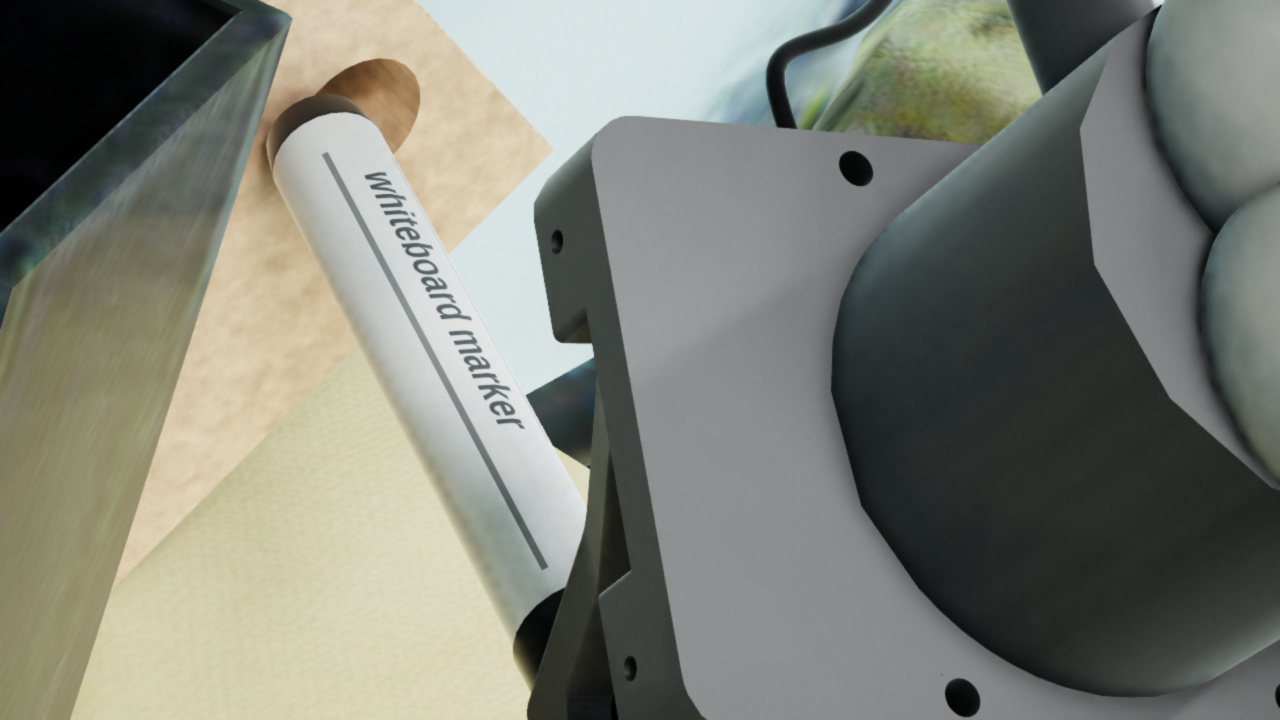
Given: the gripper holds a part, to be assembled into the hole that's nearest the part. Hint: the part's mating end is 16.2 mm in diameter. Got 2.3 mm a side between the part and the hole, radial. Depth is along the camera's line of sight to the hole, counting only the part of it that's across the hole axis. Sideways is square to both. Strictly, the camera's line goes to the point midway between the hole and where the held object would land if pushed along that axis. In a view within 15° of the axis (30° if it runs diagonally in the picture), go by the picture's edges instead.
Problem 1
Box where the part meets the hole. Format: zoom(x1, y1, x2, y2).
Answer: zoom(110, 0, 780, 670)
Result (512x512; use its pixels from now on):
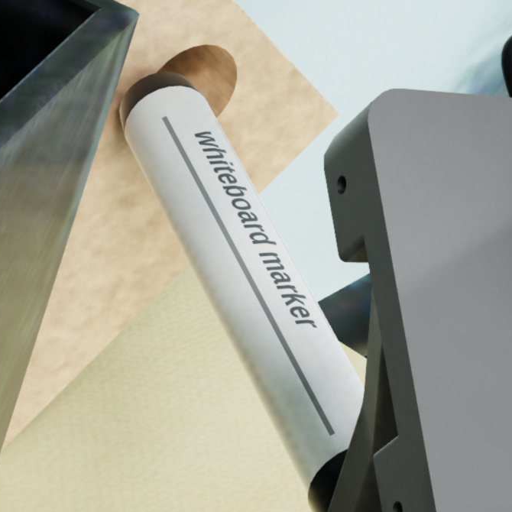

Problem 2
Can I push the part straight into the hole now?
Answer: No. Swing the part's rear end 11 deg right and 8 deg farther from the camera, pivoting on its leading end. Move the part 5.4 mm right and 8.2 mm farther from the camera. Then push it straight in.

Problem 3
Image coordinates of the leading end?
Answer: (156, 101)

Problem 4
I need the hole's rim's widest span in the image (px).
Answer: 113 px

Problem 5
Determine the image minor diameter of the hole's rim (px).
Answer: 75 px

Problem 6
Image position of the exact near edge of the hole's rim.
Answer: (162, 65)

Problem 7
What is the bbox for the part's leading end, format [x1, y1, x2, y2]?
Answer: [117, 68, 194, 133]

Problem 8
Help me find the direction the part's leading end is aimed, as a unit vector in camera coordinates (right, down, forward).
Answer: [-0.36, -0.63, 0.69]

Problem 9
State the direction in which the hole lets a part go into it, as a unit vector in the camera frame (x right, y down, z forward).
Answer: [-0.57, -0.57, 0.59]

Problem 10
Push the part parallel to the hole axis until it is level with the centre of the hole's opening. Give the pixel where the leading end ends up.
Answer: (147, 92)

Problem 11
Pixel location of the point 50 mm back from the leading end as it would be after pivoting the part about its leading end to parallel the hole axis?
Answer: (308, 256)
